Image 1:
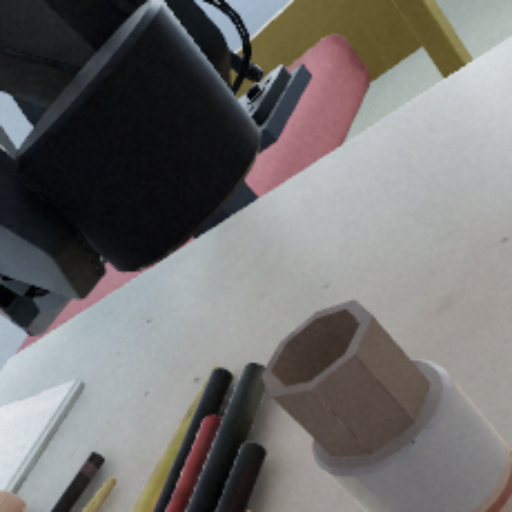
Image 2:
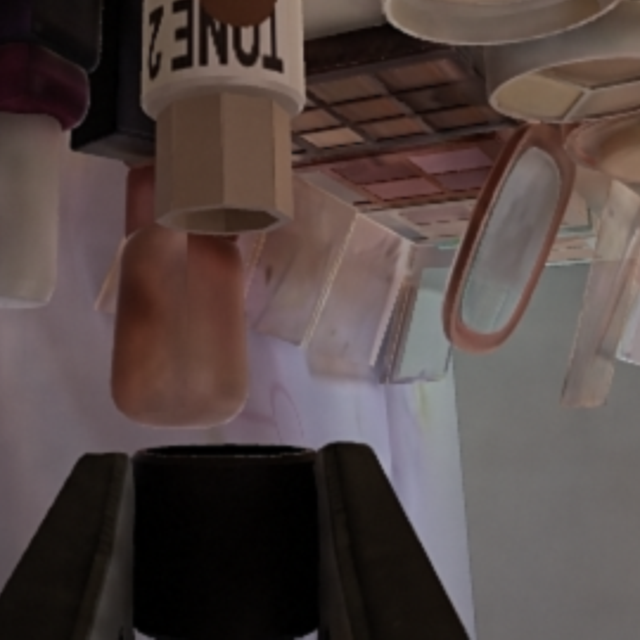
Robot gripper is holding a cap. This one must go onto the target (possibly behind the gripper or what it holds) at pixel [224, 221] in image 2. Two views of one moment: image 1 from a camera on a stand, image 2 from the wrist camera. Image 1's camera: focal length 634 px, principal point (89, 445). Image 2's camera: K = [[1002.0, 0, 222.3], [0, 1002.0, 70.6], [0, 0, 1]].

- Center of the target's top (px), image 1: (312, 348)
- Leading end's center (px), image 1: (186, 204)
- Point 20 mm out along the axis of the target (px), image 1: (203, 230)
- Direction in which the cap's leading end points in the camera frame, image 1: [0.70, 0.57, 0.42]
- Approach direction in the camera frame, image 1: [0.73, 0.59, 0.35]
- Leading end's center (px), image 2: (225, 450)
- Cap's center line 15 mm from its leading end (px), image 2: (226, 611)
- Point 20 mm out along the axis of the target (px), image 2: (225, 411)
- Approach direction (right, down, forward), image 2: [-0.01, -0.93, 0.36]
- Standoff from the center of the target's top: 23.7 mm
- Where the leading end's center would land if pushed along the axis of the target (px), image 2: (224, 224)
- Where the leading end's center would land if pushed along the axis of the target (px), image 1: (320, 349)
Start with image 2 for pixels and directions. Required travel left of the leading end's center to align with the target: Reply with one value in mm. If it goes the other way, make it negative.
0.0
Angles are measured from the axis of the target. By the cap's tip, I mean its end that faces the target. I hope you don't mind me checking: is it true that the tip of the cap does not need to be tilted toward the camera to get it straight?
Yes
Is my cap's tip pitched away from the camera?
No.
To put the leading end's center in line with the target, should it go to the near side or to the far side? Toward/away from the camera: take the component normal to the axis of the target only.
Near side
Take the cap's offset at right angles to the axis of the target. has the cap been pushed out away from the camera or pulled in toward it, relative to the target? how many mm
pushed out away from the camera, 1.5 mm
